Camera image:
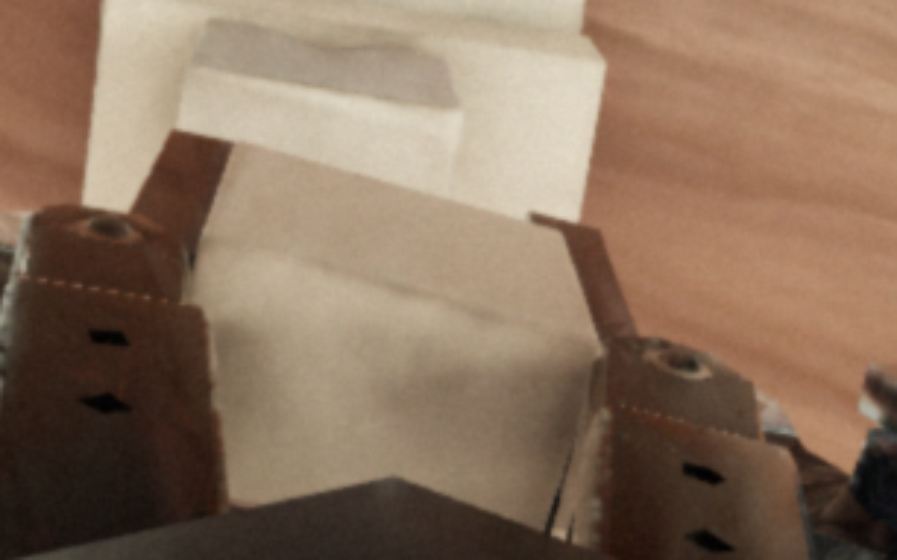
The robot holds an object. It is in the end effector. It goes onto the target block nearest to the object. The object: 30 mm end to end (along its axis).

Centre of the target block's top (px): (303, 222)
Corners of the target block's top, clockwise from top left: (184, 63), (468, 110), (417, 375), (142, 332)
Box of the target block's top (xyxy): [142, 63, 468, 375]
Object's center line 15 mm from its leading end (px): (352, 400)
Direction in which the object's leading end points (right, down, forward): [0.00, -0.20, 0.98]
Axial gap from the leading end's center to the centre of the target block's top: 34.9 mm
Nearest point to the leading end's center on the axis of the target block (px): (295, 336)
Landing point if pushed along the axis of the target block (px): (352, 223)
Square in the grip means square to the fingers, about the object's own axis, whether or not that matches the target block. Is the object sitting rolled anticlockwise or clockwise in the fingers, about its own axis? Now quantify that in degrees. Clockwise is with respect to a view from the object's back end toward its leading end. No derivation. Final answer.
3 degrees clockwise
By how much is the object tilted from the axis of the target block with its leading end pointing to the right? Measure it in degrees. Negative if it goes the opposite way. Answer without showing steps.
1
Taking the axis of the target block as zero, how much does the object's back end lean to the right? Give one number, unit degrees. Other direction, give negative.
-1
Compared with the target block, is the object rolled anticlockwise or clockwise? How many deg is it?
6 degrees clockwise
